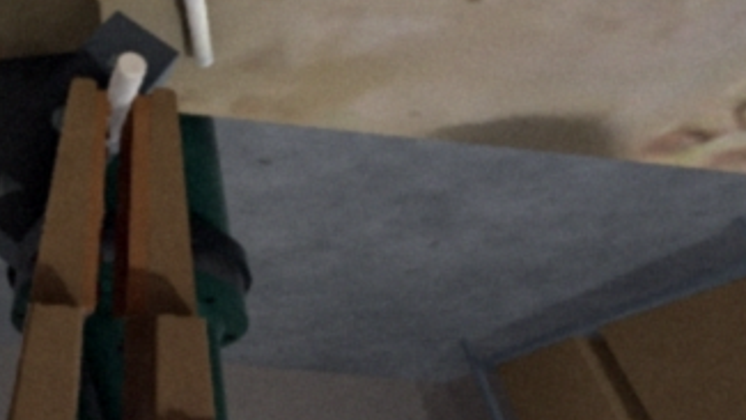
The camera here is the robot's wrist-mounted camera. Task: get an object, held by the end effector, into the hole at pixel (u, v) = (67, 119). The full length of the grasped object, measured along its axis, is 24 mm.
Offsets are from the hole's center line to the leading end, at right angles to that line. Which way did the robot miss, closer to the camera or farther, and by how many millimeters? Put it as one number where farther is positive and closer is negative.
-0.8 mm
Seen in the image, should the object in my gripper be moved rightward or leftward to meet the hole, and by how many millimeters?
Leftward, 8.4 mm
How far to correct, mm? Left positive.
8.4 mm
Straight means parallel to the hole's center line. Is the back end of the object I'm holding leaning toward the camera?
No.
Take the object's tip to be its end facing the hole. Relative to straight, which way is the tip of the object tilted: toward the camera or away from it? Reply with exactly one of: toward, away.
toward
